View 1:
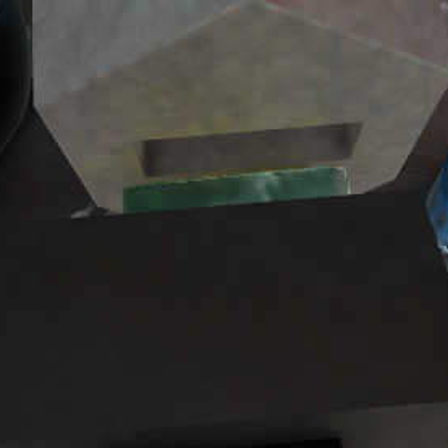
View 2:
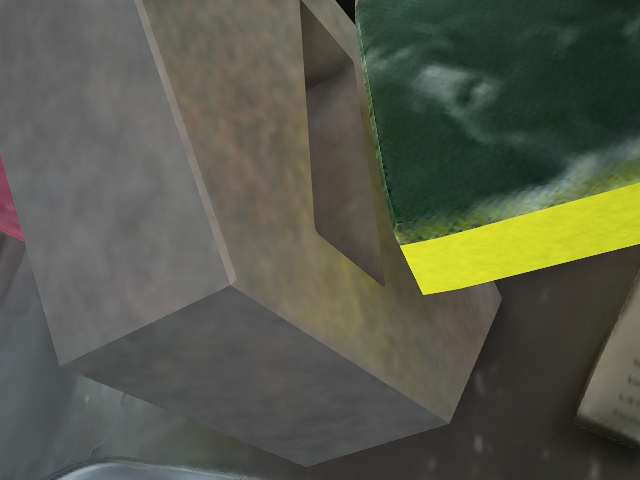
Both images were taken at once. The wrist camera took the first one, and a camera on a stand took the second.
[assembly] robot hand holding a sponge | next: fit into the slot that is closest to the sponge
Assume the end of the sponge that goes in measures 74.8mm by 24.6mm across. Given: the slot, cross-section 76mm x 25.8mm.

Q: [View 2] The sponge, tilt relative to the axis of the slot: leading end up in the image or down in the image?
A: Up
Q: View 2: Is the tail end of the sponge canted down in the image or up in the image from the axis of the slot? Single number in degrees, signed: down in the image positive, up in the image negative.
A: 11
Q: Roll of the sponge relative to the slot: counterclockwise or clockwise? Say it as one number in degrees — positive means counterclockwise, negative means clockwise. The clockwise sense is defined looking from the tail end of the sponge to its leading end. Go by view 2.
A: -1
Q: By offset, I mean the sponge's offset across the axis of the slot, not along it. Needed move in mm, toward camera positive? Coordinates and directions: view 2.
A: -3.4 mm
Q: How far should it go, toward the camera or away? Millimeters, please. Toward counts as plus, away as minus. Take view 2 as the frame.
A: -3.4 mm
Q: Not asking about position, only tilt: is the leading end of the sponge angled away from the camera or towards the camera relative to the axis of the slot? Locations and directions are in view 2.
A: Towards
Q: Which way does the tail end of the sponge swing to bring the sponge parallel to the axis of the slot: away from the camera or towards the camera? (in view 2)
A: Towards
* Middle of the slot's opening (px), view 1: (249, 150)
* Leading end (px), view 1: (234, 180)
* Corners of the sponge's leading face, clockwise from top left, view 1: (120, 183), (345, 162), (331, 178), (132, 197)
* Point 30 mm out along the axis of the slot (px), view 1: (258, 231)
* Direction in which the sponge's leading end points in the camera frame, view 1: [-0.11, -0.99, 0.00]
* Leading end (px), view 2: (381, 134)
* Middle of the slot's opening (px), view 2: (338, 129)
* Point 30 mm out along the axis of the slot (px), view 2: (453, 65)
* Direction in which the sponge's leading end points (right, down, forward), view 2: [-0.93, 0.27, 0.25]
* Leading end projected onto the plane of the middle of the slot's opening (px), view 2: (345, 153)
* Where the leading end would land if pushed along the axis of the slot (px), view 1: (231, 155)
